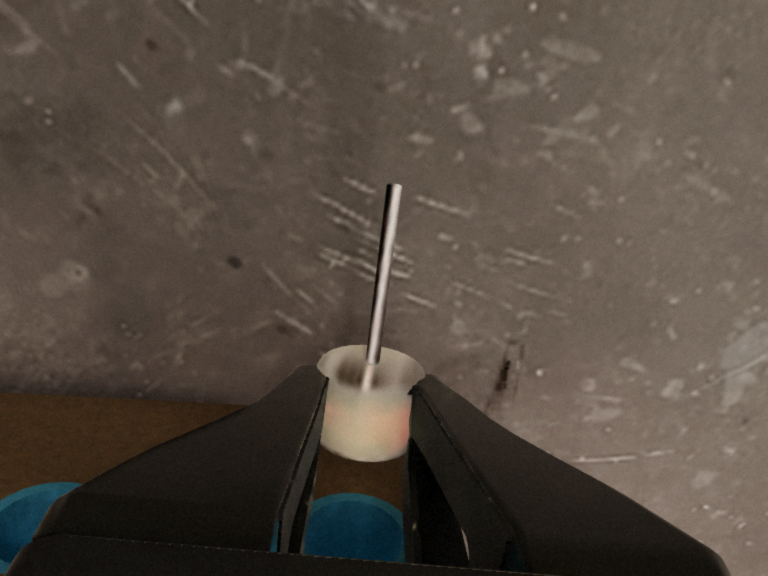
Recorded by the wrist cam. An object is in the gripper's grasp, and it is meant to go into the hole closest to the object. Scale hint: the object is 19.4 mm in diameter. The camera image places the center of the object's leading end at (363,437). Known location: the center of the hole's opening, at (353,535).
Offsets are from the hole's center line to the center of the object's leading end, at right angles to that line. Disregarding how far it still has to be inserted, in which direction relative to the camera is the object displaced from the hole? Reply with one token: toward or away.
toward
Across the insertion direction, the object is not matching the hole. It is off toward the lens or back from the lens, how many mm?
Toward the lens, 1.7 mm.
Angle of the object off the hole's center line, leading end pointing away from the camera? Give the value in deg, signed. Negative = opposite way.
-7
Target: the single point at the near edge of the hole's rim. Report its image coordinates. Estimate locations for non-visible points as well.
(349,573)
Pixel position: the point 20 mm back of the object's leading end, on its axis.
(375,336)
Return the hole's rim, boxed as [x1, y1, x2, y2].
[303, 500, 403, 574]
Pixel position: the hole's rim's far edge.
(357,501)
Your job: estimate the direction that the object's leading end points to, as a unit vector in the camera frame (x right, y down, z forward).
[-0.12, 0.95, 0.30]
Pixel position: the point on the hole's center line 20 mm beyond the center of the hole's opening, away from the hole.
(363,454)
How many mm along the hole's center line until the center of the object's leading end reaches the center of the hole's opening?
25.0 mm
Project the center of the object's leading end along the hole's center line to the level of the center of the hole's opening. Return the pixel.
(350,541)
